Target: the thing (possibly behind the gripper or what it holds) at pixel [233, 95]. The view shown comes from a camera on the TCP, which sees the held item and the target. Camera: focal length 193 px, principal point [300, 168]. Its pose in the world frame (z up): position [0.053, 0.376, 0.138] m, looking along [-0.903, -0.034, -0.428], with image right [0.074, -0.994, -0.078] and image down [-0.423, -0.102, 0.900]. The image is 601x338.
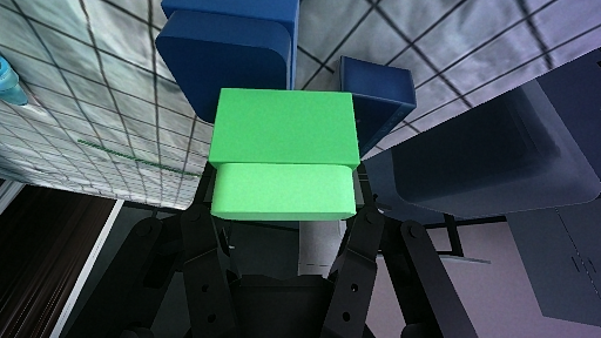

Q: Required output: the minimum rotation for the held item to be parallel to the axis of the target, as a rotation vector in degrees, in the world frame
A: [-5, 4, 0]

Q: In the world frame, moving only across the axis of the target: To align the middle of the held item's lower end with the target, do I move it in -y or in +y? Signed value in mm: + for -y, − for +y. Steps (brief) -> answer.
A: Move right ≈ -34.0 mm, along [-0.24, -0.97, 0.00]
Move away from the camera ≈ -6.9 mm, along [-0.97, 0.24, 0.00]
y: -34.0 × -0.97 + -6.9 × 0.24 = 31.3 mm
=> -31.3

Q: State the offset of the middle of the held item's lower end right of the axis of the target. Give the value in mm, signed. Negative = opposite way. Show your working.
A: Leading end at [287, 126], target at [233, 95]
Gap along the axis ≈ 6.4 mm
Pushed straight on, it lands at [288, 118]
Its miss has a component of 58.5 px right
Scale that way ≈ 1.72 px/mm
Offset = 58.5 / 1.72 = 34.0 mm
=> 34.0

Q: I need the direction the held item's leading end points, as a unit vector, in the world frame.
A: [0.07, 0.09, -0.99]

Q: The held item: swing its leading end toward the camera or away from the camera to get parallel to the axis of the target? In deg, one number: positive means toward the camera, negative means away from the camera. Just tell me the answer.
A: -3

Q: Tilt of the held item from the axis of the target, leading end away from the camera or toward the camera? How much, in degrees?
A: toward, 3°

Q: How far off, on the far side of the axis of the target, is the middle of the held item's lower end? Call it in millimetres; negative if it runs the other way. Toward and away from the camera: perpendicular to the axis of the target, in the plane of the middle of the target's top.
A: 6.9

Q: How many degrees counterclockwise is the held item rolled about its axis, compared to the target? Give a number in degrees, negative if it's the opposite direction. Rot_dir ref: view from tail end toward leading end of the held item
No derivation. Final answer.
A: 1

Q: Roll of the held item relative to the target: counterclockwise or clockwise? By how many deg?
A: counterclockwise, 1°

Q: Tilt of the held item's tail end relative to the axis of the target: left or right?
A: right

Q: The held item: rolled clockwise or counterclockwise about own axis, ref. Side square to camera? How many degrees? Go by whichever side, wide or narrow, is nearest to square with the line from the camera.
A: counterclockwise, 1°

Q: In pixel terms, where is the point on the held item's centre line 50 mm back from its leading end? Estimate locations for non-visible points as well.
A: [285, 207]

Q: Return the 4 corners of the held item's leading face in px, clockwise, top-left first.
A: [220, 87], [352, 92], [328, 150], [247, 148]

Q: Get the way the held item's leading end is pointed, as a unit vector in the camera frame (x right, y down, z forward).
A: [0.00, -0.93, 0.36]

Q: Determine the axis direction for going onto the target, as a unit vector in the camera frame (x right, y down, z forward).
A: [0.08, -0.90, 0.43]
